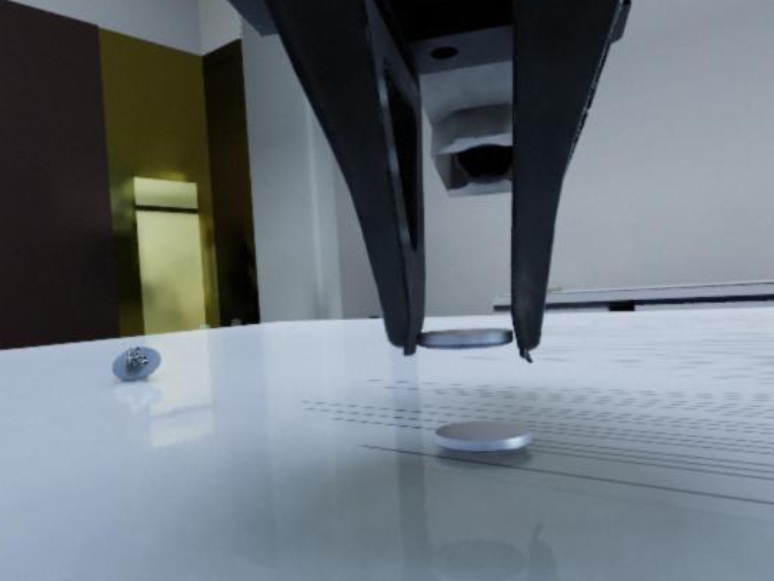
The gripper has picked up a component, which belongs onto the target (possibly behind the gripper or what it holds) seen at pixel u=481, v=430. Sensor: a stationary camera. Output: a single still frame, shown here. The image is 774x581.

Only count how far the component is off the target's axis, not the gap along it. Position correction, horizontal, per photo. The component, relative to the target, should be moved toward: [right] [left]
Right

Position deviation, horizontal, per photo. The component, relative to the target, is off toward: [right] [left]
Left
